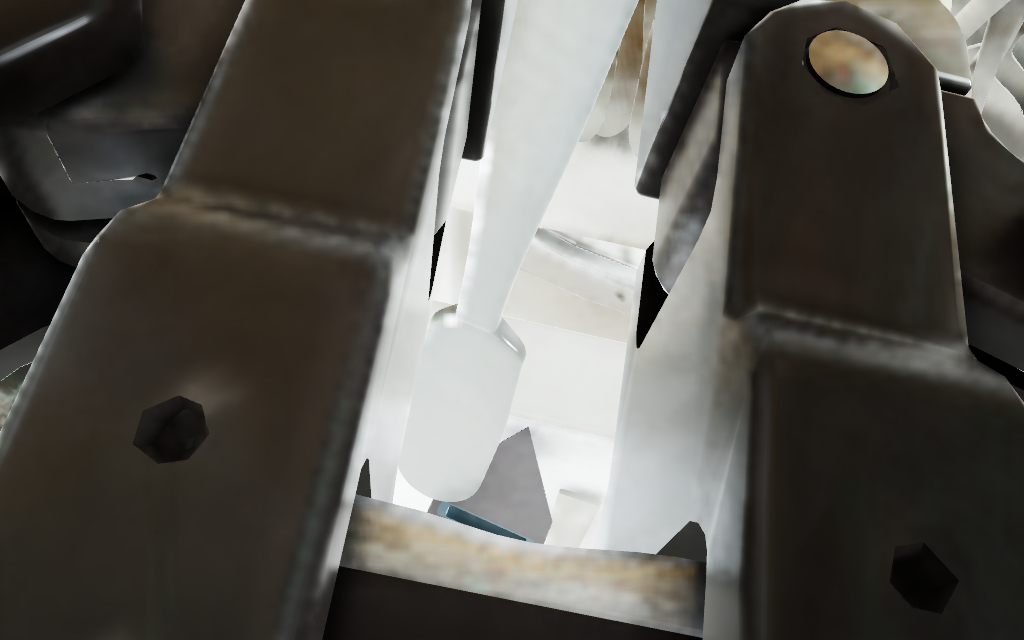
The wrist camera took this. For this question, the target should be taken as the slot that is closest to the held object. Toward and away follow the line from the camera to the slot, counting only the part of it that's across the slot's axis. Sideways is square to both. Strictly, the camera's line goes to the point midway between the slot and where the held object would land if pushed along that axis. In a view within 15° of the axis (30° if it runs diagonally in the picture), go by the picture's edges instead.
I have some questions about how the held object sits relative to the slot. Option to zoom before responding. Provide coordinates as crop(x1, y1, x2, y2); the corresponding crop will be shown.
crop(260, 270, 600, 610)
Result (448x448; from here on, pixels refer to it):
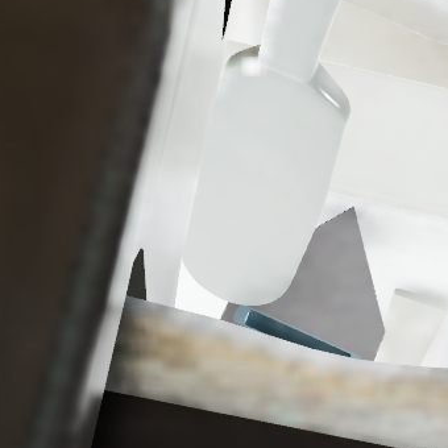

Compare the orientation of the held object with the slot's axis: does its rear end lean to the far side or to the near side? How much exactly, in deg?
Far side, 1°

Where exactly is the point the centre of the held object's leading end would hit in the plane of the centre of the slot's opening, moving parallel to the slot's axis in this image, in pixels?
[216, 323]

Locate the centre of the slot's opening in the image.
[297, 339]

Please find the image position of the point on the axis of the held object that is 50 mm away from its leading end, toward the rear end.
[252, 207]

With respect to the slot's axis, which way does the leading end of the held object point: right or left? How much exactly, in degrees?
0°

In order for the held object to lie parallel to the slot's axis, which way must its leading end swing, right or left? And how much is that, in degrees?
0°

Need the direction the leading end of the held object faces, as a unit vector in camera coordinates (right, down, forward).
[-0.18, 0.49, 0.85]

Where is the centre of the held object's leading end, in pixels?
[223, 297]

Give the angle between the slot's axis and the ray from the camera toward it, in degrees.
18°

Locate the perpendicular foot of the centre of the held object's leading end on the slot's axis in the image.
[310, 315]

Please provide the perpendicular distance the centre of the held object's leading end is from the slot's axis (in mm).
19 mm
